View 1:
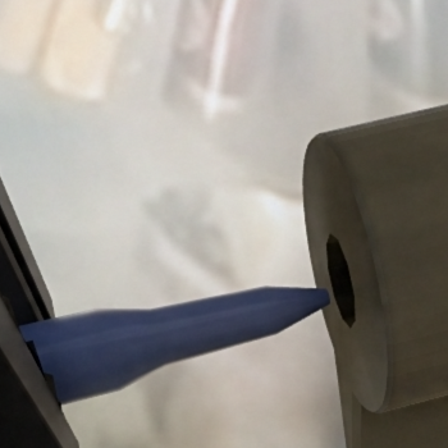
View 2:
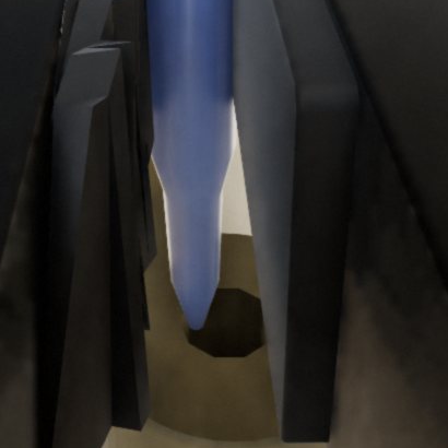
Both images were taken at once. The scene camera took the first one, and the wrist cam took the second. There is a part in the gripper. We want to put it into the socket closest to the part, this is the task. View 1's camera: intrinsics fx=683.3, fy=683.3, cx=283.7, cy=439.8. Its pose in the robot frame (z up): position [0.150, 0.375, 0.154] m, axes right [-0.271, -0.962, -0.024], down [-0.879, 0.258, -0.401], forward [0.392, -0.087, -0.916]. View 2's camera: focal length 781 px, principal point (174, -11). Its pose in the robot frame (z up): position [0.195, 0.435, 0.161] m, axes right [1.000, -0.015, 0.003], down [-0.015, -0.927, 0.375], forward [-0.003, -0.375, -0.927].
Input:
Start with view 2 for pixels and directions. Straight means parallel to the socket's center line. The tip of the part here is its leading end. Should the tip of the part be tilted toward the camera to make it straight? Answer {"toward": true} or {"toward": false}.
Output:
{"toward": true}

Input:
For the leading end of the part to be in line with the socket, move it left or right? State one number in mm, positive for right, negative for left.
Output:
4.0

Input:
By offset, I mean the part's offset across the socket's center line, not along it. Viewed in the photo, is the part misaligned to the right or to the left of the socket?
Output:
Left

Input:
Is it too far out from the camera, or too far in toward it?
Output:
Too far in toward the camera, 3.8 mm.

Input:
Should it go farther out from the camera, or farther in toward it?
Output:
Farther out from the camera, 3.8 mm.

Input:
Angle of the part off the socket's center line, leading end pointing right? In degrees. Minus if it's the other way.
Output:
1

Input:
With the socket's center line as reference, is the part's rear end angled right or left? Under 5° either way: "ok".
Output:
ok
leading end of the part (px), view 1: (327, 296)
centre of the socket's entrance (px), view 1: (340, 281)
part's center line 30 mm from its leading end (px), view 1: (85, 355)
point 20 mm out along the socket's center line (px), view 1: (191, 318)
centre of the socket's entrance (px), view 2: (227, 321)
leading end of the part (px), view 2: (196, 323)
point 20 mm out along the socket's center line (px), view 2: (228, 196)
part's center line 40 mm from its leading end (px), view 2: (189, 46)
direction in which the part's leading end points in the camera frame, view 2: [0.03, 0.91, 0.41]
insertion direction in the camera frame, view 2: [0.01, 0.93, 0.38]
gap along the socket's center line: 3.2 mm
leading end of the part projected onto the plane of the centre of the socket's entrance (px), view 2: (196, 342)
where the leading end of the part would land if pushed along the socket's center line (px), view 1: (352, 290)
